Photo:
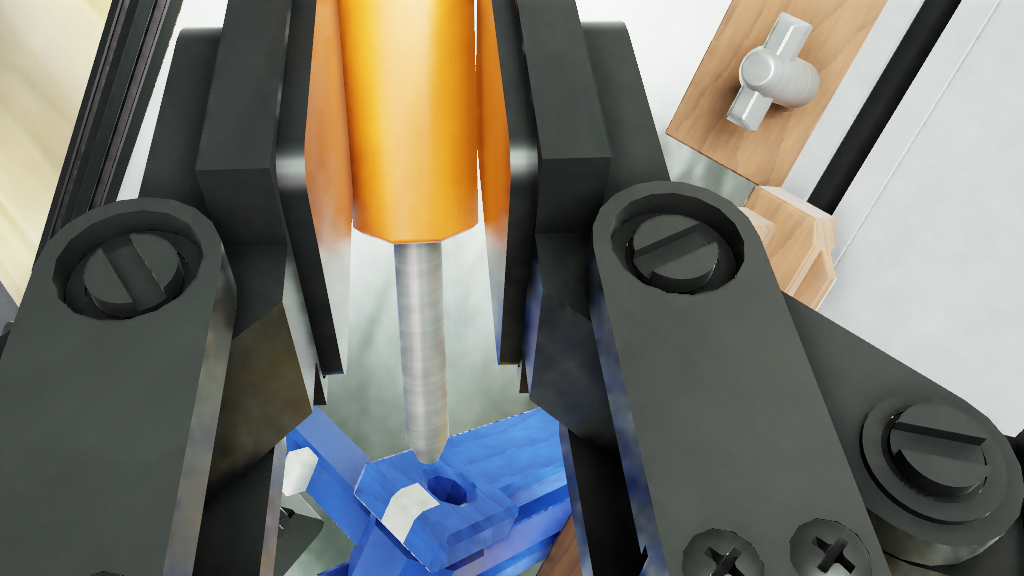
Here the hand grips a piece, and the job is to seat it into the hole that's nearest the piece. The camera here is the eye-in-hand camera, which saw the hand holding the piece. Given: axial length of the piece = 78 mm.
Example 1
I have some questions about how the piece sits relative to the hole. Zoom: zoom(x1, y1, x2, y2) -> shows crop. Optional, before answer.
zoom(320, 236, 660, 576)
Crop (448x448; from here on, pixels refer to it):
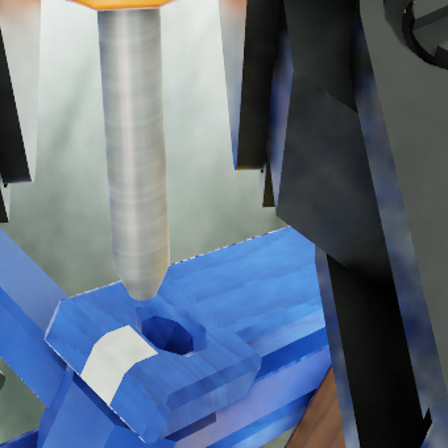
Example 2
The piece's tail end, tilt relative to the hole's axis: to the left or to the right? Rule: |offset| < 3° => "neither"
left
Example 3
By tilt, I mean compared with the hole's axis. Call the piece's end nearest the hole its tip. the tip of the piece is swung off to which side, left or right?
right
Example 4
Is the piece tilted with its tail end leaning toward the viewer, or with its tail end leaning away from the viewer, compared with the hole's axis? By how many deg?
toward, 7°
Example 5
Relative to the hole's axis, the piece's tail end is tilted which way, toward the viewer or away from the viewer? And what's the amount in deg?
toward, 7°
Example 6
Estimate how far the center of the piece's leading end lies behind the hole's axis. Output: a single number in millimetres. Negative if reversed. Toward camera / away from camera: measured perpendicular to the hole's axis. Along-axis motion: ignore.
-8.7
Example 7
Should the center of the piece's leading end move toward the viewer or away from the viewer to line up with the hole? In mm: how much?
away, 8.7 mm
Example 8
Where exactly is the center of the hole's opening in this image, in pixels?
[170, 328]
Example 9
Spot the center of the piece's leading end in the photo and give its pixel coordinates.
[143, 293]
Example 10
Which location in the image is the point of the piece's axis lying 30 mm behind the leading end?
[130, 36]
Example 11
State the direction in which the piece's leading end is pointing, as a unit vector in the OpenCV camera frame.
[0.00, 0.91, 0.42]
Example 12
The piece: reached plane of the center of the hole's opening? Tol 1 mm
no
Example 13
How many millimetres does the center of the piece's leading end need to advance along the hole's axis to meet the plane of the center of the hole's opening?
8.2 mm
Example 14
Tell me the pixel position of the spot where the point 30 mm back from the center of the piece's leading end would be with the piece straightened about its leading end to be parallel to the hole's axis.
[256, 56]
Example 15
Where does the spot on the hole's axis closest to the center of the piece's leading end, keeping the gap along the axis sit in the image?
[198, 273]
